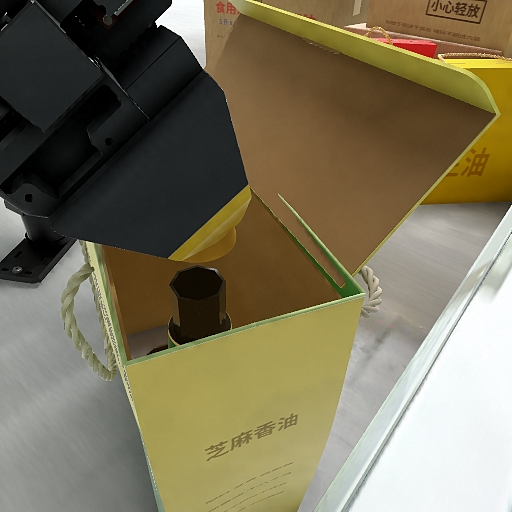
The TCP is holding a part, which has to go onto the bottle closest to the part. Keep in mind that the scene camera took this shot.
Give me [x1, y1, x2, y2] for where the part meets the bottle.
[150, 190, 270, 310]
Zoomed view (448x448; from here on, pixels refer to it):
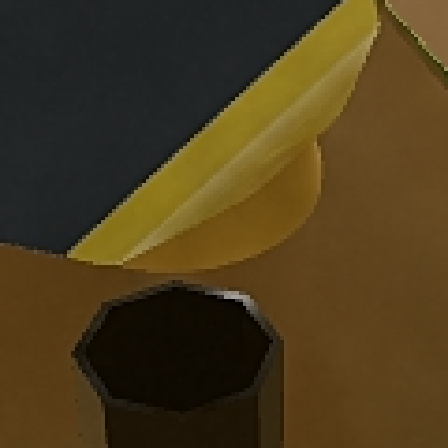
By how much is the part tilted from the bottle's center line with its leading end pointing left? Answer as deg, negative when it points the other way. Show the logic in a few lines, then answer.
Leading end at [187, 186]
10 mm back along its center line: [179, 120]
If it were straight, that would be at [184, 119]
The difference has a component of 4.9 px left
At about 8.34 px/mm, that's 4.9 / 8.34 = 0.6 mm
Its top leans asin(0.6 / 10) = 3° that way, so its leading end points right
Answer: -3
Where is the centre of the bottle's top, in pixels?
[178, 346]
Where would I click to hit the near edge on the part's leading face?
[191, 271]
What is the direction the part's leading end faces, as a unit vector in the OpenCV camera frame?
[0.01, 0.78, 0.62]
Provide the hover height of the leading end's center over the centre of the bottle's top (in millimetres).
26.3 mm
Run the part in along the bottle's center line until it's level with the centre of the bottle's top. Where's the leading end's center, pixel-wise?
[193, 343]
